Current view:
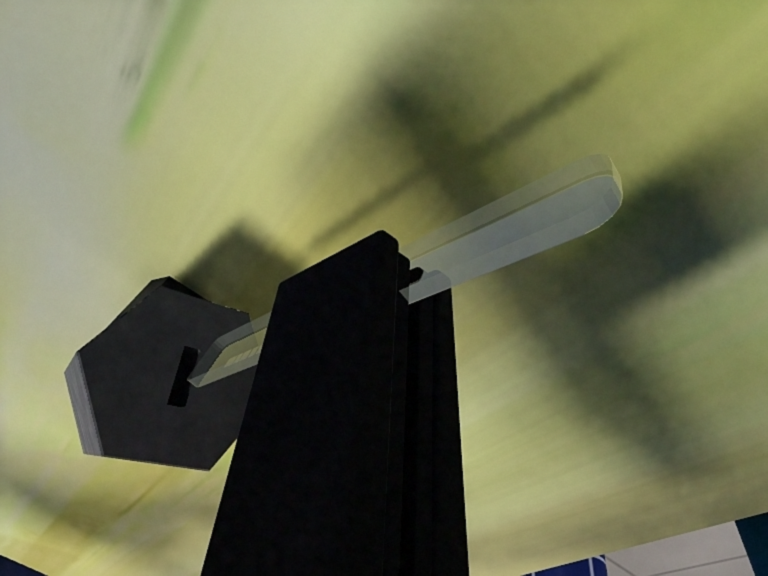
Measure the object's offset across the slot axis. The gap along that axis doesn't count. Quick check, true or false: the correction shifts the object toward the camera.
True
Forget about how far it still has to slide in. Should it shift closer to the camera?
Yes
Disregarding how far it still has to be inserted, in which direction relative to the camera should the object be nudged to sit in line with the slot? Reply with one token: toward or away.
toward
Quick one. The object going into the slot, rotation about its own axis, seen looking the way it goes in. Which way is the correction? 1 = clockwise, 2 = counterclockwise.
2
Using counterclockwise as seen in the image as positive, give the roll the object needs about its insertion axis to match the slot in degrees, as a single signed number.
23.0
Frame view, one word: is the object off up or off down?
up
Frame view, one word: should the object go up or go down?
down
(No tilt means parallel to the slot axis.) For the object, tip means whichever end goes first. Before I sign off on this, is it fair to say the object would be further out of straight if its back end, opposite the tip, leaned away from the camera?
Yes
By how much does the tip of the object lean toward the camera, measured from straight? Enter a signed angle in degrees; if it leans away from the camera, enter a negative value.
14.0°
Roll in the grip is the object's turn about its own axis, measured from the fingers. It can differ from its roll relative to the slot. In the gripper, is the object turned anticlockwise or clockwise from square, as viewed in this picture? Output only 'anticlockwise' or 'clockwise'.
clockwise
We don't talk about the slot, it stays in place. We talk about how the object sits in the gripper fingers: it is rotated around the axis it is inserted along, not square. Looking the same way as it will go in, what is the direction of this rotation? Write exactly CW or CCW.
CW
